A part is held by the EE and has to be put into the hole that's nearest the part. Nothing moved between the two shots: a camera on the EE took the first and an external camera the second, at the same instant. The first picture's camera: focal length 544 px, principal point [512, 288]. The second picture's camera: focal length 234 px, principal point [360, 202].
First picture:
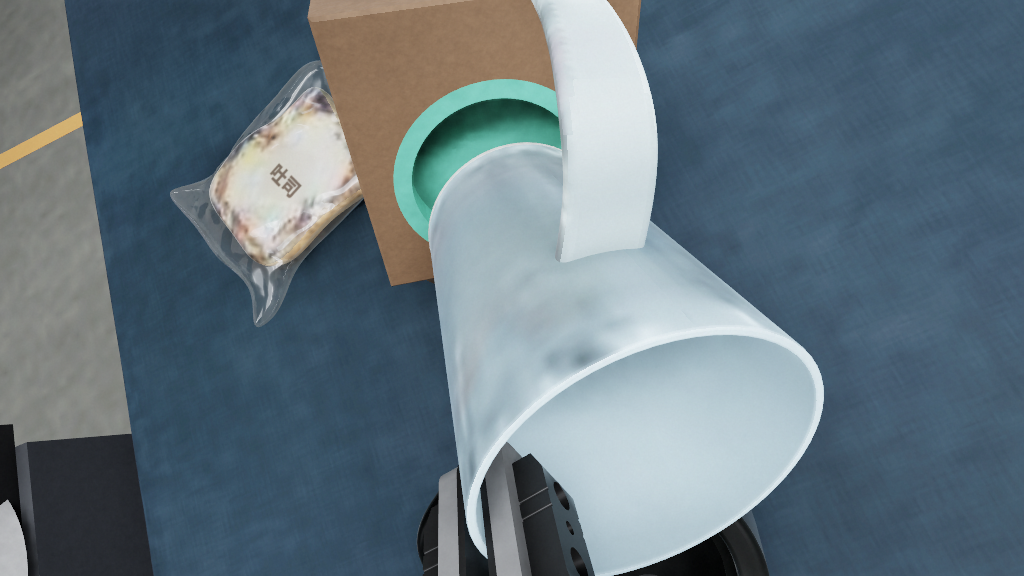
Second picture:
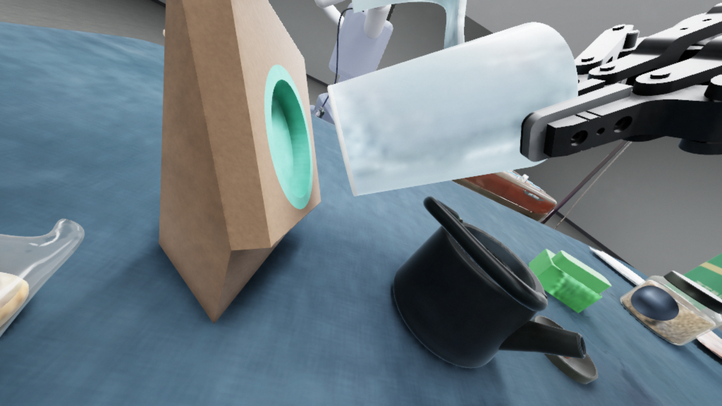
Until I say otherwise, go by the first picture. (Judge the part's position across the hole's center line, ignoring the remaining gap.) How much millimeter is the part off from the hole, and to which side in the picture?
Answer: 1.0 mm to the right
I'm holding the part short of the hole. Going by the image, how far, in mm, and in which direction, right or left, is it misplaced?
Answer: 1.0 mm, right
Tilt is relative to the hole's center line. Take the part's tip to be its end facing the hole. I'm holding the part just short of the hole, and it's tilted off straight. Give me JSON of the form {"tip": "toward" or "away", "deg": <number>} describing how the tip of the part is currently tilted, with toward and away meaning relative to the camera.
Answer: {"tip": "away", "deg": 7}
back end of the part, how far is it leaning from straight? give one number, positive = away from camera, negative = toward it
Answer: -7°
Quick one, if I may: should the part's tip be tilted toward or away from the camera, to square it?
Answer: Toward
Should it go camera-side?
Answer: Yes.
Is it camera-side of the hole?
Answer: No.
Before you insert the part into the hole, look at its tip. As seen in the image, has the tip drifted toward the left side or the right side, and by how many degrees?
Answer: The left side, 5 degrees
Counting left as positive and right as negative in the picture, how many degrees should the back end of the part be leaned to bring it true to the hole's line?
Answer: 5°
